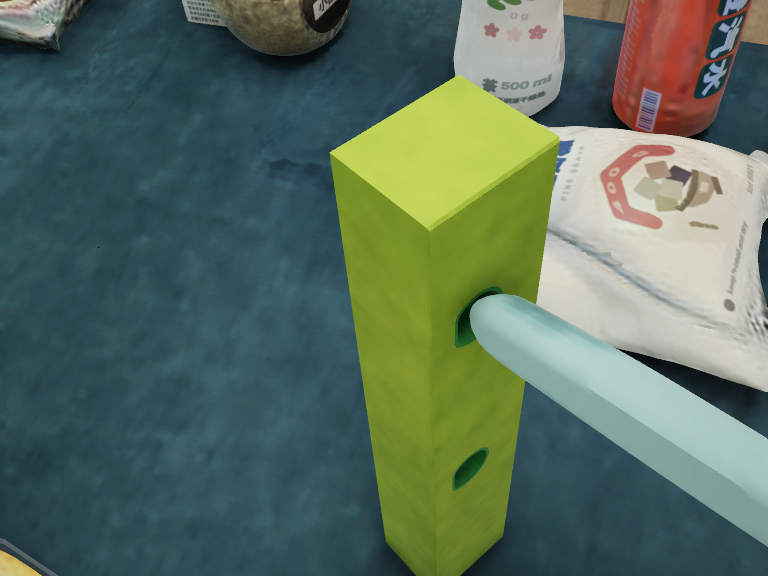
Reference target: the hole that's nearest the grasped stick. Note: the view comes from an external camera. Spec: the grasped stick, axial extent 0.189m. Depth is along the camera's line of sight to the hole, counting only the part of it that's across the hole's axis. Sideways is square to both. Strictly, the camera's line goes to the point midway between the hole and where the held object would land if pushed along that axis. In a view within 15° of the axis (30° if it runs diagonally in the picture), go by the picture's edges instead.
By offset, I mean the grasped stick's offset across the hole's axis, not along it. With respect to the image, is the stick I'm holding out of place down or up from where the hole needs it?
up

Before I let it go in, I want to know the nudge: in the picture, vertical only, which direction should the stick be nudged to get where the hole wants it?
Down

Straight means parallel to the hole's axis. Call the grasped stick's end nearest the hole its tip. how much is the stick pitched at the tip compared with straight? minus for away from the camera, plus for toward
-21.7°

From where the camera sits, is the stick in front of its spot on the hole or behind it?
in front

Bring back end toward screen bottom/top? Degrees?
Toward screen bottom, 4.8°

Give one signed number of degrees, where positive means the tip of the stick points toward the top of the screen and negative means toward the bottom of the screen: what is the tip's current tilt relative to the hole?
-4.8
